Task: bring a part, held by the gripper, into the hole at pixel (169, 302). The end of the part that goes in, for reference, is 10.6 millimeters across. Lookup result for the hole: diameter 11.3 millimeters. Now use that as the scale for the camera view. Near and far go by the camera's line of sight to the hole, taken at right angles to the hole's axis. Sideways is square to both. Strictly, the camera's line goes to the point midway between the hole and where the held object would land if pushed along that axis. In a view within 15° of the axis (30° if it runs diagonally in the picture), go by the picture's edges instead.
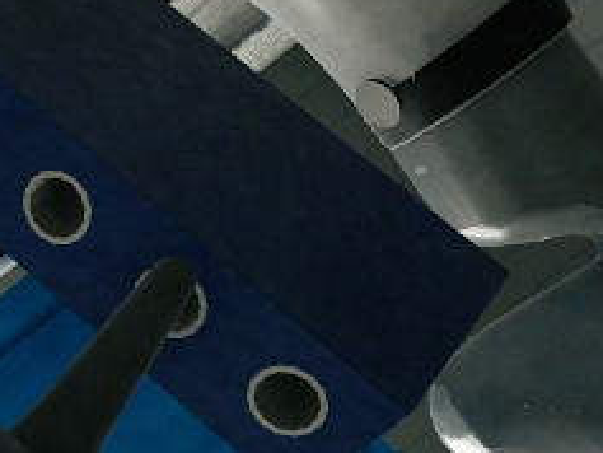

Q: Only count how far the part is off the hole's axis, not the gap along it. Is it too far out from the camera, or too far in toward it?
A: Too far in toward the camera, 9.9 mm.
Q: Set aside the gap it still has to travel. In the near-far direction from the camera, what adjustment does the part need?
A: Move it farther from the camera.
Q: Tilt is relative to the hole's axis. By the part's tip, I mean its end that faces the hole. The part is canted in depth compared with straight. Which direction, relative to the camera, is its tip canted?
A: Away from the camera
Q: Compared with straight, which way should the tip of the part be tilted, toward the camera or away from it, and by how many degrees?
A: Toward the camera, 3°
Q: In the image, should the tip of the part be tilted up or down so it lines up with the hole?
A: down
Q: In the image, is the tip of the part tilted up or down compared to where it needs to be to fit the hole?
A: up
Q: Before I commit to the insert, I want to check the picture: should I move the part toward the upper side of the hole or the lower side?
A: Move it toward the lower side in the picture.
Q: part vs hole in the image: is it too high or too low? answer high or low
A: high
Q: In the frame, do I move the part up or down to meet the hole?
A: down
